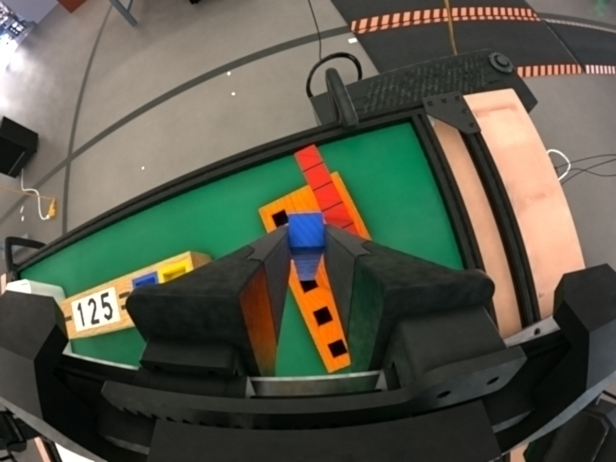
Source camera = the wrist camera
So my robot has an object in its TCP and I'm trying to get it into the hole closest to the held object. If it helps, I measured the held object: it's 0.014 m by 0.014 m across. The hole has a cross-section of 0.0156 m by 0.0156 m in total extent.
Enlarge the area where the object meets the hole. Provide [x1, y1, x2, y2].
[260, 220, 360, 320]
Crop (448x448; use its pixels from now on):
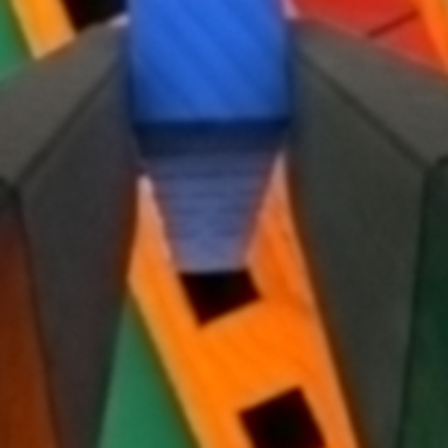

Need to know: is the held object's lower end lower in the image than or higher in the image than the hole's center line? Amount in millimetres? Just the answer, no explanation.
9.5 mm higher

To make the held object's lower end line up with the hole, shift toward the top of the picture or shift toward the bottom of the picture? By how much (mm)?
9.5 mm down

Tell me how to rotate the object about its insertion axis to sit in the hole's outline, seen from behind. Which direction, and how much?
Counterclockwise, 21 degrees

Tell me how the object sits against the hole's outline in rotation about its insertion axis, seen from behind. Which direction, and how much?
Clockwise, 21 degrees

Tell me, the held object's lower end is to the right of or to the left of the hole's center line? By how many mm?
3.9 mm right

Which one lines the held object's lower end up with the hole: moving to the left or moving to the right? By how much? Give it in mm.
3.9 mm left

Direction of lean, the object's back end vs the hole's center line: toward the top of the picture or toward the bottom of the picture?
Up

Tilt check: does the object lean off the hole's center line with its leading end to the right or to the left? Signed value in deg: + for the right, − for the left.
-10

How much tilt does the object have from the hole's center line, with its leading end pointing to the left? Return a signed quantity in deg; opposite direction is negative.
10
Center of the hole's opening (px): [216, 281]
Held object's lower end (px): [207, 234]
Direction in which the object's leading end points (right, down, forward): [-0.01, 0.26, 0.96]
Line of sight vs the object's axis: 7°
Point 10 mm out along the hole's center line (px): [208, 282]

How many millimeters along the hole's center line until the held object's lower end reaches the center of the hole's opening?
Can't tell exactly when looking along the axis: roughly 11 to 40 mm. A side view would help.
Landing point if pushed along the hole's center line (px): [233, 238]
